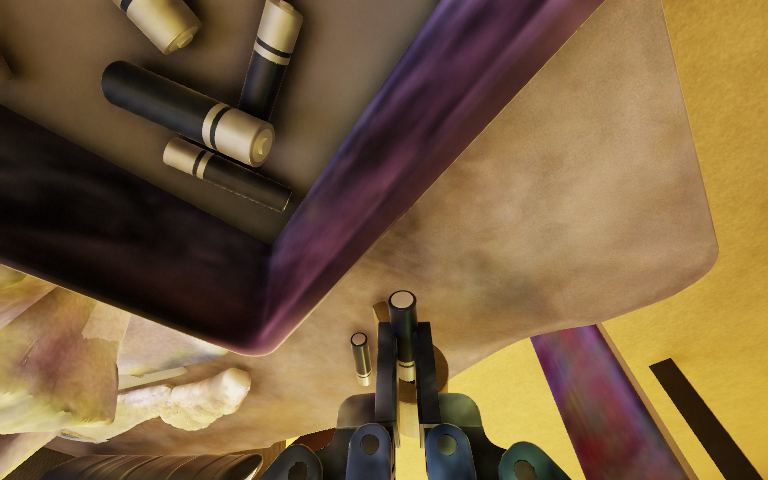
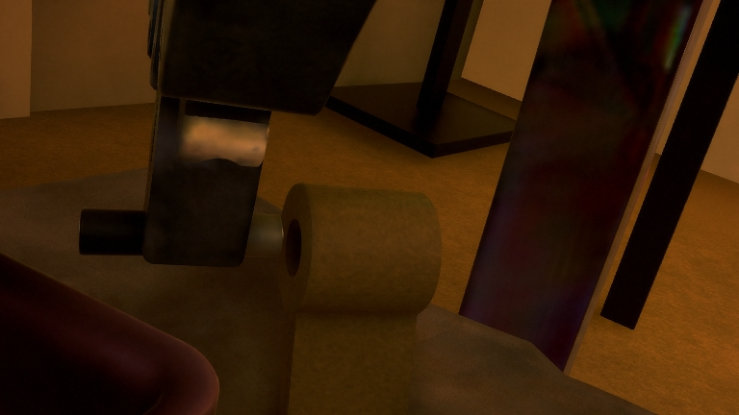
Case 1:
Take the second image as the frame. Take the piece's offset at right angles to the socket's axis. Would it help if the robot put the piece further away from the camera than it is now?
Yes
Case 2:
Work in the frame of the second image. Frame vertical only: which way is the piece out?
Toward the top
